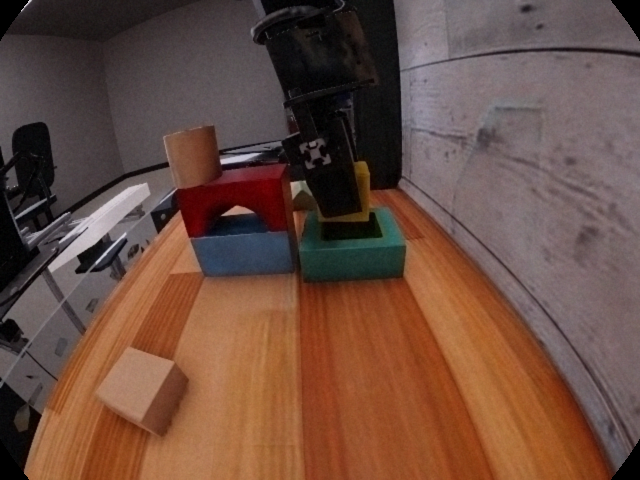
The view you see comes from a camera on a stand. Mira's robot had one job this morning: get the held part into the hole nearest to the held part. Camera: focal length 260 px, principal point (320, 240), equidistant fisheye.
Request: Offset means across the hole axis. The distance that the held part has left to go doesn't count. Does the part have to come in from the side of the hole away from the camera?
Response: Yes
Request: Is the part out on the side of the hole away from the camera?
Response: Yes
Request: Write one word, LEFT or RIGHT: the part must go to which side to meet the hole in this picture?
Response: RIGHT
